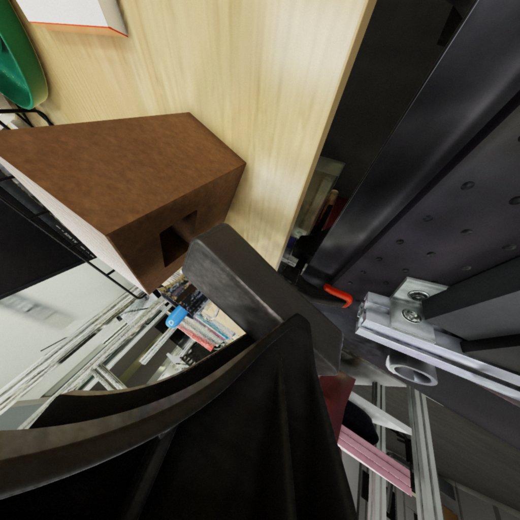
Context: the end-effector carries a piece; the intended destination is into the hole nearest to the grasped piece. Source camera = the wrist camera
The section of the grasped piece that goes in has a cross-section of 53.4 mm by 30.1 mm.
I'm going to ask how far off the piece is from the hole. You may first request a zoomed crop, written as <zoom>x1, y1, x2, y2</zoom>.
<zoom>130, 120, 410, 400</zoom>
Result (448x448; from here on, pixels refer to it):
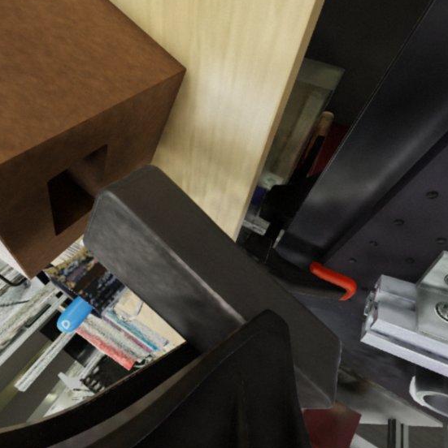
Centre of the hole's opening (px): [79, 195]
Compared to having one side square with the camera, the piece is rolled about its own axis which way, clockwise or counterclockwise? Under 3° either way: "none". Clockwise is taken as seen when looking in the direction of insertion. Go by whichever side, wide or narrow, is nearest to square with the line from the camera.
Clockwise
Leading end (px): [111, 202]
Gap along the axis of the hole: 14.5 mm
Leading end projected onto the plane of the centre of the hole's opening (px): [87, 183]
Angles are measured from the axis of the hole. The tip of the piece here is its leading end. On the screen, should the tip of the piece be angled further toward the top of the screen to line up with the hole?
No
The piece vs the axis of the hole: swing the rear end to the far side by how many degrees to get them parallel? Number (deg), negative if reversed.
2.8
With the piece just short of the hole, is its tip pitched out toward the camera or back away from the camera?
Back away from the camera
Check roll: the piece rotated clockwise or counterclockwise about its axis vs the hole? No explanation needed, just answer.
Clockwise
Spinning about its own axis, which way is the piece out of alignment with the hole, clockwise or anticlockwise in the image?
It's out clockwise.
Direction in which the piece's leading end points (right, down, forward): [-0.72, -0.69, -0.02]
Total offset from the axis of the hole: 7.7 mm
